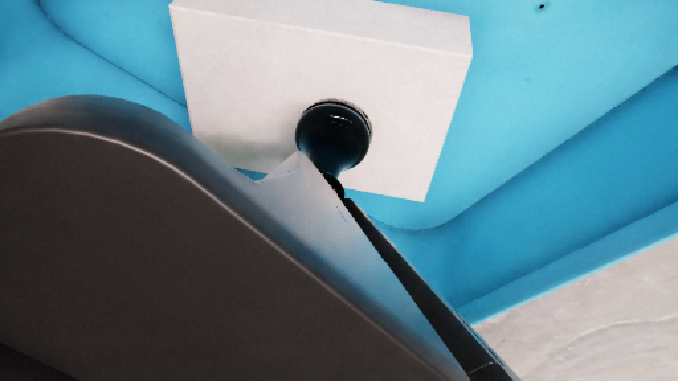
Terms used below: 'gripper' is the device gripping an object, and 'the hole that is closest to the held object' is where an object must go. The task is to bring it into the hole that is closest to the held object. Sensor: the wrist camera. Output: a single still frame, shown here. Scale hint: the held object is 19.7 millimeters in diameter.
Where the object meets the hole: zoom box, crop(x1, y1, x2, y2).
crop(210, 0, 510, 300)
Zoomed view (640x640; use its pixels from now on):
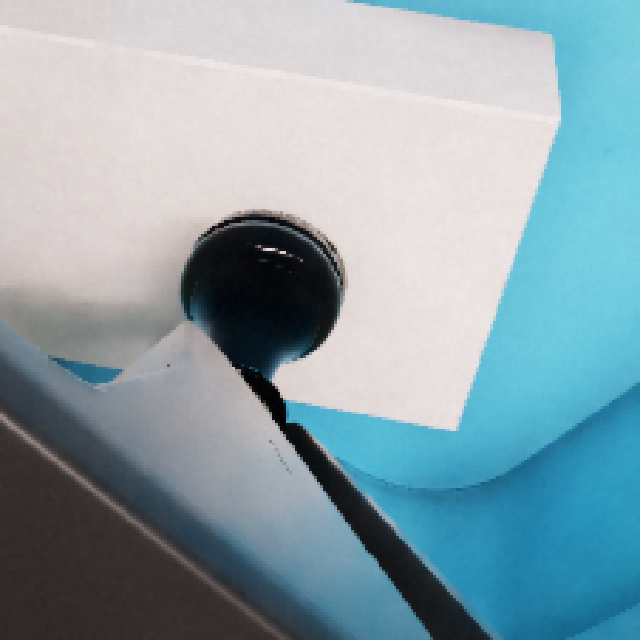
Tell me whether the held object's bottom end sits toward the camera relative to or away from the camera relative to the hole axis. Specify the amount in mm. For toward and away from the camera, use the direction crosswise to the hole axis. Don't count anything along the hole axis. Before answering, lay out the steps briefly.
Leading end at (266, 274), hole at (267, 278)
Gap along the axis ≈ 17.2 mm
Pushed straight in, it lands at (288, 200)
Its miss has a component of 79.6 px toward the camera
Scale that way ≈ 5.75 px/mm
Offset = 79.6 / 5.75 = 13.8 mm
Final answer: Toward, 13.8 mm
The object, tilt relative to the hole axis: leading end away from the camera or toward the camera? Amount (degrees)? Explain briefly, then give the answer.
If it were straight, the object would be seen about 38° from end-on
It's seen about 36° from end-on
Its rear end leans 38 - 36 = 2° toward the camera, so its leading end points away from the camera
Final answer: Away, 2°
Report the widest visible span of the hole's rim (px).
160 px
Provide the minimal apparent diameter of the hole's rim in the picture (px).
126 px
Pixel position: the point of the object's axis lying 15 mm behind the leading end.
(244, 349)
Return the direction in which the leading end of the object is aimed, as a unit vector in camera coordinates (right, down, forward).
[0.16, -0.67, 0.72]
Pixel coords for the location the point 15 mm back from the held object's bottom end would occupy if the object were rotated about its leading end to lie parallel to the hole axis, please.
(243, 352)
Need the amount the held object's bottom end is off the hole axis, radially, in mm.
13.8 mm
